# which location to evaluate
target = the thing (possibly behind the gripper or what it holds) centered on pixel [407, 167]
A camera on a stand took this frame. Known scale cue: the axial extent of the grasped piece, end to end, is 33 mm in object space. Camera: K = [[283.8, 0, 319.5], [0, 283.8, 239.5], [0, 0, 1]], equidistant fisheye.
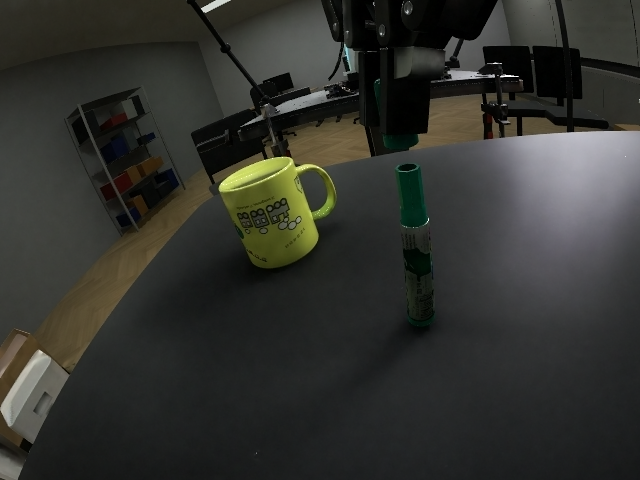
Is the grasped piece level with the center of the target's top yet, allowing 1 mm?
no
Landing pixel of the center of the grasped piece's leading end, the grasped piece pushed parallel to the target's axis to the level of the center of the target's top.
(405, 166)
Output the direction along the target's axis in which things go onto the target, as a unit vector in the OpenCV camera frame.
[0.27, 0.81, 0.52]
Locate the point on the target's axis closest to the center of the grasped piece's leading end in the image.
(403, 143)
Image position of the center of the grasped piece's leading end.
(401, 142)
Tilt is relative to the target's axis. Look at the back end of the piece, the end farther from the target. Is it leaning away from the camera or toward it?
Toward it
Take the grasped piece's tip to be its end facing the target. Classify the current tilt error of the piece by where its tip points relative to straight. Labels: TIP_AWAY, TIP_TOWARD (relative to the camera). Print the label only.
TIP_AWAY
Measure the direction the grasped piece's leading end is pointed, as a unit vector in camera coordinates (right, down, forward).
[0.29, 0.75, 0.59]
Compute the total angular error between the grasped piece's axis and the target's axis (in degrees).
5.3
